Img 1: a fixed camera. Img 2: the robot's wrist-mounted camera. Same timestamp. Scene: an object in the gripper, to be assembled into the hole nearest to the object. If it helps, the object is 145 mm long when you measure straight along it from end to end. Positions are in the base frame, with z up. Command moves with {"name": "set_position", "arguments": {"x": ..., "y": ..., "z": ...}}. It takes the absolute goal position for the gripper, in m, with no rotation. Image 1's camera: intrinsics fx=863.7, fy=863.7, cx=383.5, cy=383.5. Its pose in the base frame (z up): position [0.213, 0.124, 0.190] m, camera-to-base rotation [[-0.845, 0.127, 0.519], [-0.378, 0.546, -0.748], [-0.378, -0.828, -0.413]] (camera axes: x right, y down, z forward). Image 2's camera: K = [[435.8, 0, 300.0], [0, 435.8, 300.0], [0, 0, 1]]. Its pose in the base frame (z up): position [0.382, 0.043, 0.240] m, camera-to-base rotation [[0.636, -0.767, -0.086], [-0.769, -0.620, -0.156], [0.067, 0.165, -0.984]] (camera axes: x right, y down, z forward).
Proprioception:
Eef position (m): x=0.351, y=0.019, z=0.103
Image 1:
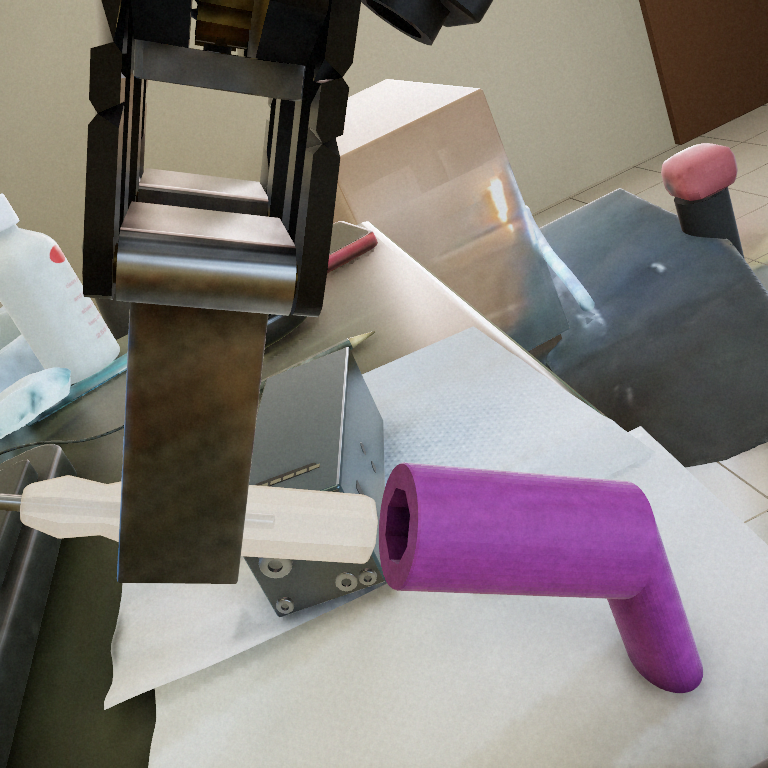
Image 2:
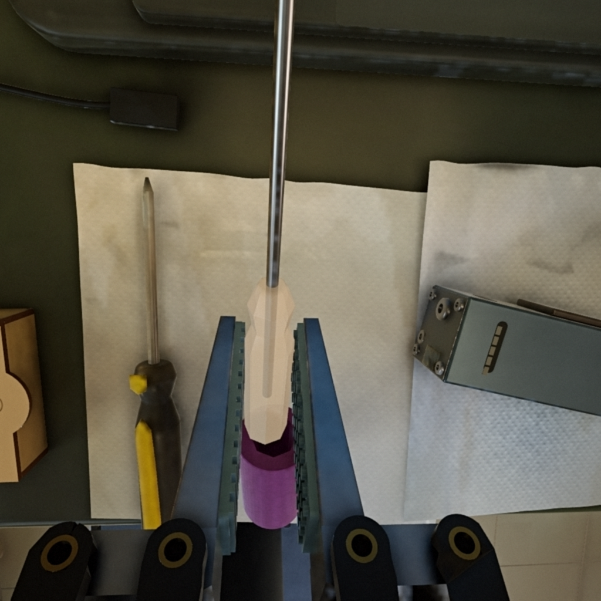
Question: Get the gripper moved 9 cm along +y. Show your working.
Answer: Now at x=0.351, y=0.019, z=0.103
Move by x=0.000, y=0.090, z=0.000
x: 0.351 + 0.000 = 0.351
y: 0.019 + 0.090 = 0.109
z: 0.103 + 0.000 = 0.103
Answer: {"name": "set_position", "arguments": {"x": 0.351, "y": 0.109, "z": 0.103}}
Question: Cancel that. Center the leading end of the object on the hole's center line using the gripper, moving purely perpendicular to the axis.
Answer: {"name": "set_position", "arguments": {"x": 0.353, "y": 0.017, "z": 0.103}}
